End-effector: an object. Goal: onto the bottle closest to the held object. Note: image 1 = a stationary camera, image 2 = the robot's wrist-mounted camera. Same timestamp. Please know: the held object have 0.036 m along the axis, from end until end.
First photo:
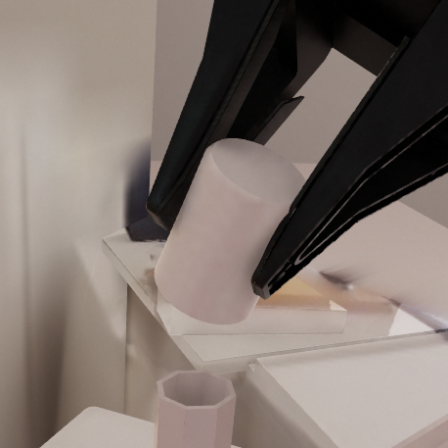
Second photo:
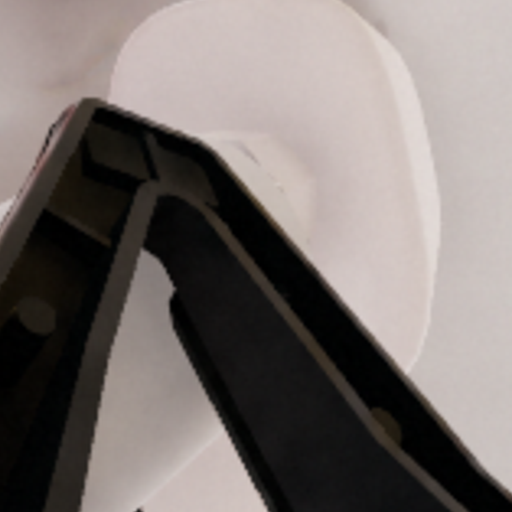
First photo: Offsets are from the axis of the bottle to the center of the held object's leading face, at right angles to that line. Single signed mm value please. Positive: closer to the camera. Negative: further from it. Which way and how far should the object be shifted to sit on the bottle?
4.9

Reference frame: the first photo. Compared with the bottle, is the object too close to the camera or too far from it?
Too far

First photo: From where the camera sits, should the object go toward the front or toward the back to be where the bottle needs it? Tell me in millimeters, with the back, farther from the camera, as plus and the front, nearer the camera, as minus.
-4.9 mm

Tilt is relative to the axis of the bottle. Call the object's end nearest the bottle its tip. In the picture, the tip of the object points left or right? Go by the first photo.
left

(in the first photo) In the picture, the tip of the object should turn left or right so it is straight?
right

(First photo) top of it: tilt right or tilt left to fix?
left

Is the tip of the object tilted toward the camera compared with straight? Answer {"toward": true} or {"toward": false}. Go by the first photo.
{"toward": false}
